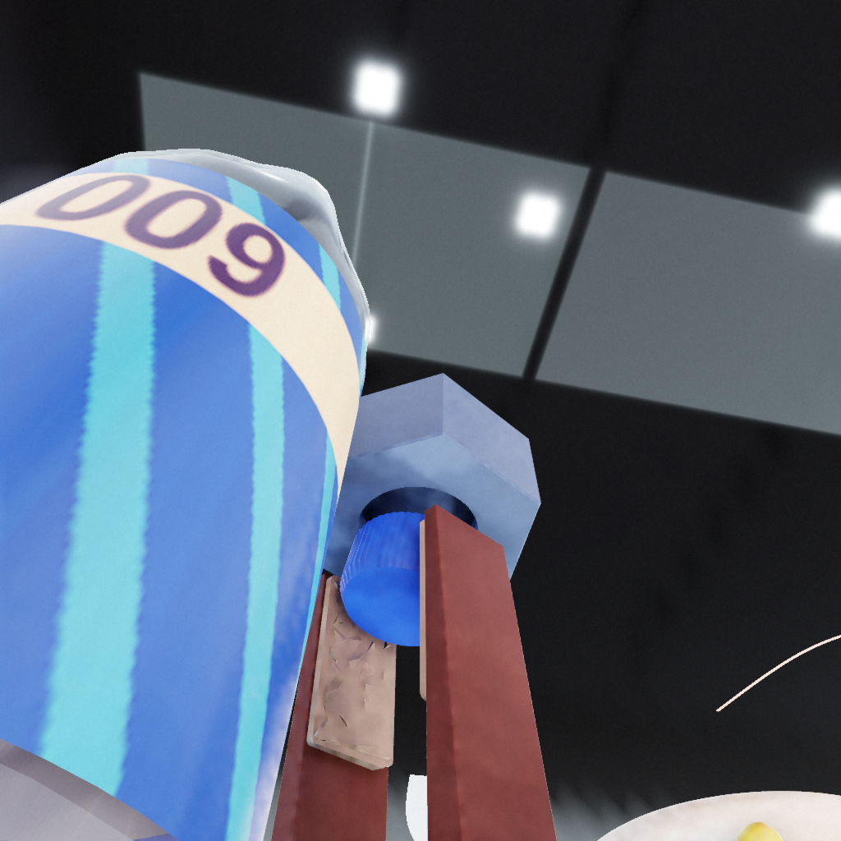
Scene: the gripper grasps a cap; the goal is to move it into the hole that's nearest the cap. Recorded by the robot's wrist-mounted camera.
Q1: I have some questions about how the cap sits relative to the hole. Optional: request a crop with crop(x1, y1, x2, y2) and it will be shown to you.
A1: crop(300, 440, 520, 660)
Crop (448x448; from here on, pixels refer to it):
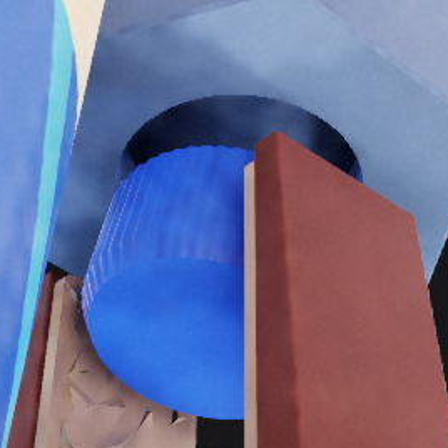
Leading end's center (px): x=229, y=238
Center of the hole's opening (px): x=239, y=189
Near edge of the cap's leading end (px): x=234, y=146
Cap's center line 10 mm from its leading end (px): x=214, y=301
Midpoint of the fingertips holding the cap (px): x=219, y=257
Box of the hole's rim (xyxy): [116, 94, 363, 273]
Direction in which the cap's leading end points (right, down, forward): [0.16, -0.55, 0.82]
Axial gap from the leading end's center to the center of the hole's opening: 5.5 mm
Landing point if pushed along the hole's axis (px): x=231, y=205
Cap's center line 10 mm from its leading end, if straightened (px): x=225, y=302
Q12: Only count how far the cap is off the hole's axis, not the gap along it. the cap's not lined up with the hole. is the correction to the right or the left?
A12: to the right
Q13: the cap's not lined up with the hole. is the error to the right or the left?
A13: to the left
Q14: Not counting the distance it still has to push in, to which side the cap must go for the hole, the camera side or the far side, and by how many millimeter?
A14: To the camera side, 3.0 mm.
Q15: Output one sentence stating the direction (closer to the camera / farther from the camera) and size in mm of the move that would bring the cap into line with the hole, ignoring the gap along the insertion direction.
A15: Move it 3.0 mm closer to the camera.
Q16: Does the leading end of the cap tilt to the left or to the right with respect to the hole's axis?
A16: Right
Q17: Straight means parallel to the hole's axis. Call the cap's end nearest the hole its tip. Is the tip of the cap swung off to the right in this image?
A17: Yes.
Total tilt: 7°
